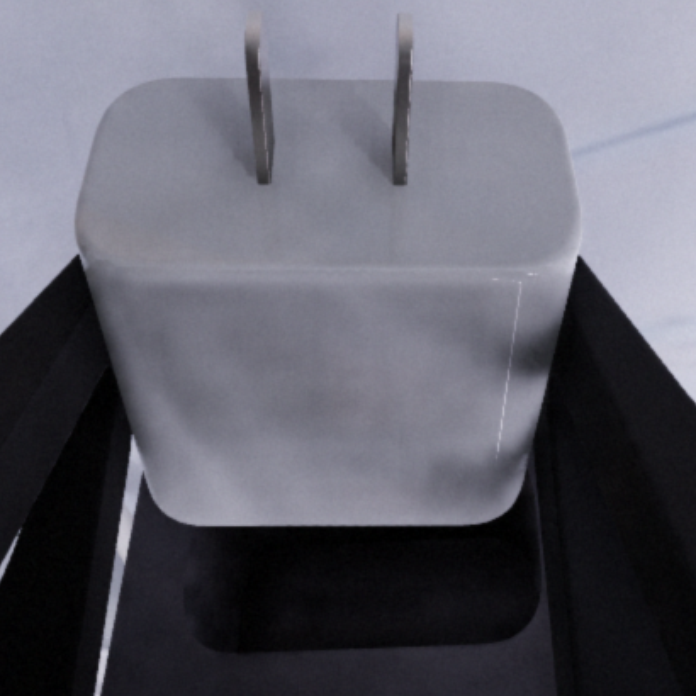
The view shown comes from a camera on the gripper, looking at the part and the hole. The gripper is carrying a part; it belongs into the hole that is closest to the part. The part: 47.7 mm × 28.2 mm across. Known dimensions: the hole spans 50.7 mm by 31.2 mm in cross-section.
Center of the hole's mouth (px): (361, 541)
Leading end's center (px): (338, 438)
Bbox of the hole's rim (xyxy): [185, 443, 541, 652]
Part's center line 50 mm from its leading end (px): (332, 152)
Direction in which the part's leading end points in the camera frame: [-0.03, 0.65, 0.75]
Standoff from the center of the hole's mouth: 20.2 mm
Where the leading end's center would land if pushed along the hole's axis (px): (359, 510)
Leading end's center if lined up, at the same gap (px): (340, 470)
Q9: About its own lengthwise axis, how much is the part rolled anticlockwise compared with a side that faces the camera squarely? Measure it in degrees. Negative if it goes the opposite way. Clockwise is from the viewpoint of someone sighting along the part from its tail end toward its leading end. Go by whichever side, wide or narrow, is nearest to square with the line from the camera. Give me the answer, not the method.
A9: -2
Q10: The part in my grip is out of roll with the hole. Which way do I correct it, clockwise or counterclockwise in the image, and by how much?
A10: Clockwise, by 2°.
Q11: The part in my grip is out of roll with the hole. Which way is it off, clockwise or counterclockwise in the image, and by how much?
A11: Counterclockwise, by 2°.
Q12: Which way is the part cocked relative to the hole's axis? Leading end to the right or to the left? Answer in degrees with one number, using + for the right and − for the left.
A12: -8
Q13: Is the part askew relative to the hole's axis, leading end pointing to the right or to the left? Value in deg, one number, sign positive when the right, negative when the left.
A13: -8
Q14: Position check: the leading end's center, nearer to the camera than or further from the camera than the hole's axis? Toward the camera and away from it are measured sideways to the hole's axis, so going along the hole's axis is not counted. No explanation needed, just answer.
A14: Further
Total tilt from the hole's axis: 8 deg
